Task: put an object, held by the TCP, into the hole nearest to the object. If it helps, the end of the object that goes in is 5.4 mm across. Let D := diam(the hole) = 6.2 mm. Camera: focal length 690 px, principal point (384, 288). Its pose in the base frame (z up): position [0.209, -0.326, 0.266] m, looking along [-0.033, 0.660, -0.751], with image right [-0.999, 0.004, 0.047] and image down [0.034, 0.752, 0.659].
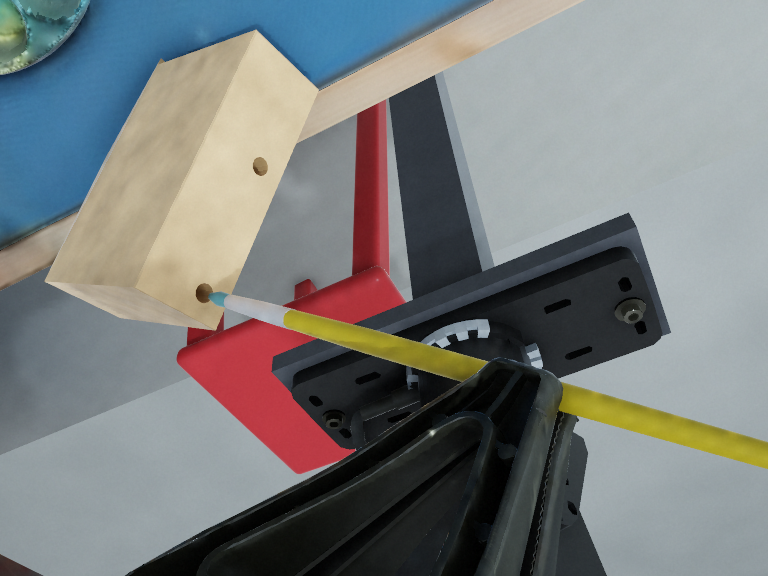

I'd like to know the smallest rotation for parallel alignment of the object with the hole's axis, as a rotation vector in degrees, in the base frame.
[3, -7, -1]
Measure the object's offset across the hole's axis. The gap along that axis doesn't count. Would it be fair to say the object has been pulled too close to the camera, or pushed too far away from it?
pushed
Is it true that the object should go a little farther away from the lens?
No
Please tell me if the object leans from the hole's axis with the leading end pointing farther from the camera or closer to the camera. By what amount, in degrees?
farther, 5 degrees
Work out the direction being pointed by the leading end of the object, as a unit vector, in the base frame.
[0.63, 0.39, -0.67]
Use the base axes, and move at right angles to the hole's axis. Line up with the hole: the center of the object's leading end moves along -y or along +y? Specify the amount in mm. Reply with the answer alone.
-y, 1.3 mm
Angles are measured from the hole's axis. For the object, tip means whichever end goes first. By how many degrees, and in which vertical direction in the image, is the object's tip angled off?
6° up
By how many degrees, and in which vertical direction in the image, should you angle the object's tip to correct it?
6° down
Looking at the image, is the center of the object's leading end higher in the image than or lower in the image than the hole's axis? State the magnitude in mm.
lower, 0.8 mm
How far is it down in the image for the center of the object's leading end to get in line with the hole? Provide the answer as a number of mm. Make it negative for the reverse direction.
-0.8
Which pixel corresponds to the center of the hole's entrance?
(204, 293)
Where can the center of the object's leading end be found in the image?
(210, 296)
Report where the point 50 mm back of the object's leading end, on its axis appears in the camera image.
(304, 323)
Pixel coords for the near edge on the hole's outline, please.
(195, 292)
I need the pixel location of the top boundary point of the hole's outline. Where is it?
(205, 283)
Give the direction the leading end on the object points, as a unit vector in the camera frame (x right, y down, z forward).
[-0.66, -0.13, 0.74]
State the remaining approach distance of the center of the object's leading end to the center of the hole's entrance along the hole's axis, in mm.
1.6 mm
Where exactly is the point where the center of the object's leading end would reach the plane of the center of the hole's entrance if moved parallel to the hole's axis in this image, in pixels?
(208, 296)
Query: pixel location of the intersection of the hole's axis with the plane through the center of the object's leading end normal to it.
(207, 293)
